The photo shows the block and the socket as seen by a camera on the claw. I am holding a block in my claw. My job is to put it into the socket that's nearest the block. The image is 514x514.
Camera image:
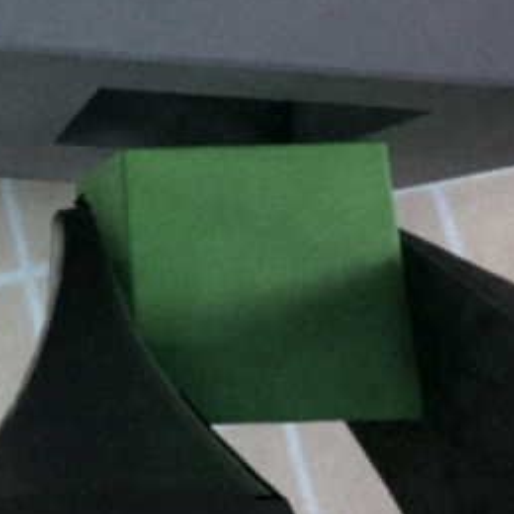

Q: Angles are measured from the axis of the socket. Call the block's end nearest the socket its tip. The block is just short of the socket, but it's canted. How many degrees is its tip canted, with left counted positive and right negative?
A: +6°
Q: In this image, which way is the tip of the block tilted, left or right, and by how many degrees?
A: Left, 6 degrees
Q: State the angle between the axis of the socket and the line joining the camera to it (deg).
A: 78°
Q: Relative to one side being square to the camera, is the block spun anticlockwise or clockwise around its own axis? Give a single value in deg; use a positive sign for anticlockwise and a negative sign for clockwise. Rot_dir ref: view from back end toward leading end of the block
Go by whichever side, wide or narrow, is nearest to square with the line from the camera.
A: -19
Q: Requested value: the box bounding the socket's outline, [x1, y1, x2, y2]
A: [51, 86, 437, 161]
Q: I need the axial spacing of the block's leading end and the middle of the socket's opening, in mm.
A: 3.7 mm
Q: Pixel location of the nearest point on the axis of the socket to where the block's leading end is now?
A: [209, 156]
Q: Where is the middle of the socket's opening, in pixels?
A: [210, 130]
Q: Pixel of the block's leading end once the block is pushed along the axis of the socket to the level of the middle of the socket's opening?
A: [208, 140]
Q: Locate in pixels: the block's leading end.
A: [208, 164]
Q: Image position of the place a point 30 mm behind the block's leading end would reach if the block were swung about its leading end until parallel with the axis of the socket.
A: [205, 372]
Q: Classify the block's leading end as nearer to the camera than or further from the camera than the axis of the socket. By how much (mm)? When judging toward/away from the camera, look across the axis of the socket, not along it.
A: Further, 7.1 mm
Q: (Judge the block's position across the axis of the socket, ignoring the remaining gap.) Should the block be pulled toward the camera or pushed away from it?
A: pulled
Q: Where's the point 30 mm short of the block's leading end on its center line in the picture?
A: [227, 373]
